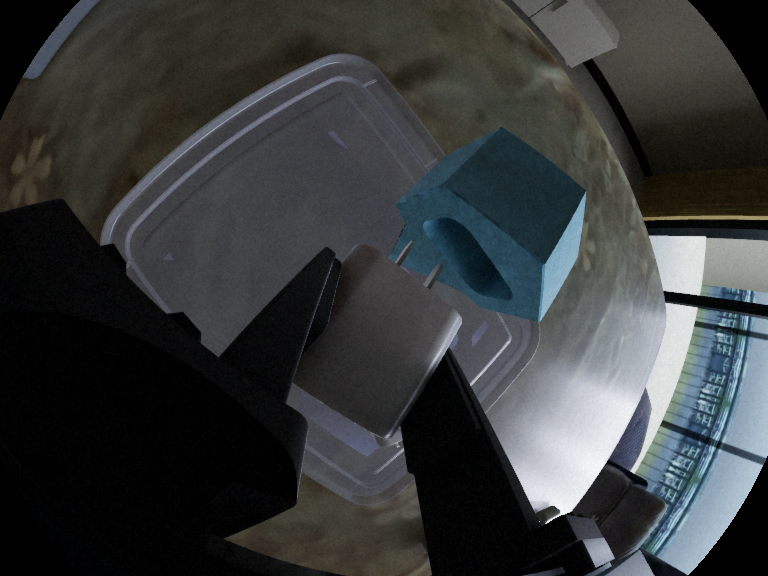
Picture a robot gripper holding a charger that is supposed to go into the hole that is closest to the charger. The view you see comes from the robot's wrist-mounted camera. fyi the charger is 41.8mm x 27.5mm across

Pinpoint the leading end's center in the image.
[426, 253]
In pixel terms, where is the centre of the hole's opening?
[467, 261]
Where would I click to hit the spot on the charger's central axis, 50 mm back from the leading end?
[343, 377]
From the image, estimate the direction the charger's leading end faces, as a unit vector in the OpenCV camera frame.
[0.54, -0.79, 0.30]
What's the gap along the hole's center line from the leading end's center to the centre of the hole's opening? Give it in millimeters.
12.8 mm
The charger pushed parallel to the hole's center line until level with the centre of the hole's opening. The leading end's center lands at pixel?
[448, 229]
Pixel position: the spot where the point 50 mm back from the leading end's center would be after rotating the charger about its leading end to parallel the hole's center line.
[327, 362]
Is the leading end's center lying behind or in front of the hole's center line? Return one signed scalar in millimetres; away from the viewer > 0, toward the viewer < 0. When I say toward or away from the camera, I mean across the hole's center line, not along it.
-10.5
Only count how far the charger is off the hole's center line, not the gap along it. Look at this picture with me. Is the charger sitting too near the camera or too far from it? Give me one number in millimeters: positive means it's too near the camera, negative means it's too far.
+10.5 mm
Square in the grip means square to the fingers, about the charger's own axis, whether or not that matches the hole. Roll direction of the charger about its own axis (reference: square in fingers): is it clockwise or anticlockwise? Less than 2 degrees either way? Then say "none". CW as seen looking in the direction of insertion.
anticlockwise
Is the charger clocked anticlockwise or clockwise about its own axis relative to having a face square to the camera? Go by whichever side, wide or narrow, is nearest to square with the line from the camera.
clockwise
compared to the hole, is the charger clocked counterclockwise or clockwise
counterclockwise
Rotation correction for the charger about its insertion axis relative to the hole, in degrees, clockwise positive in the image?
+13.1
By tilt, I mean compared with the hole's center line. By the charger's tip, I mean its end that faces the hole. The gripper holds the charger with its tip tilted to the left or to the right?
The tip is tilted to the left.
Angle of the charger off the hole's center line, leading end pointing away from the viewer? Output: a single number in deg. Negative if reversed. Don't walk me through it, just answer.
7.2
